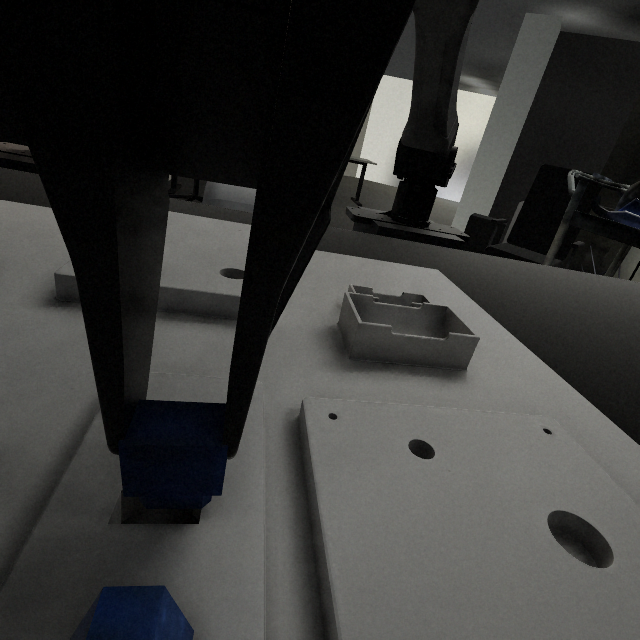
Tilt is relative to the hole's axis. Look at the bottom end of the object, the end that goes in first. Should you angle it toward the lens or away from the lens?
toward

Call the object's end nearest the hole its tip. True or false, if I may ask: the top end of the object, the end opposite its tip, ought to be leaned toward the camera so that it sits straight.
False

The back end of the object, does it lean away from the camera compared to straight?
No

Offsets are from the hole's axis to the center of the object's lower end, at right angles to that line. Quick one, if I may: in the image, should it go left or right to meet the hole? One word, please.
left

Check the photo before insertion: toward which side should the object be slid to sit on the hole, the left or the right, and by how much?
The left, 3.8 mm

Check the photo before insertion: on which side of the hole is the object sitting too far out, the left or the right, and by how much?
The right, 3.8 mm
